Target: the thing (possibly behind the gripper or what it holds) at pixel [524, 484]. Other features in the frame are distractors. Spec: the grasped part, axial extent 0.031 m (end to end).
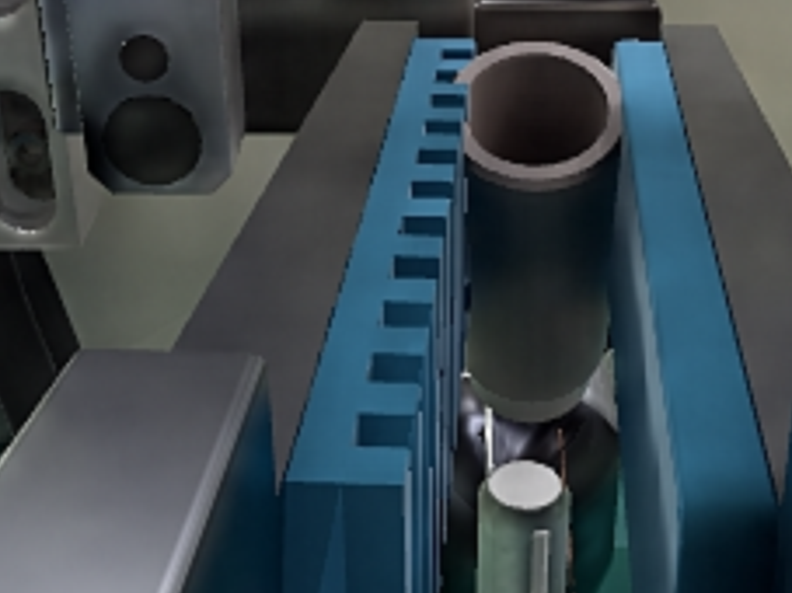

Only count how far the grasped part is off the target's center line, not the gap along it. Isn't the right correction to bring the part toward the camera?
No
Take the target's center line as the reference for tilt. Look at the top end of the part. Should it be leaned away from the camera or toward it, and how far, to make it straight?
Away from the camera, 27 degrees
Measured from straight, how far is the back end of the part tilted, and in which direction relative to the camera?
27°, toward the camera
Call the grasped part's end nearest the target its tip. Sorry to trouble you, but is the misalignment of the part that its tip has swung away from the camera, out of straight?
Yes
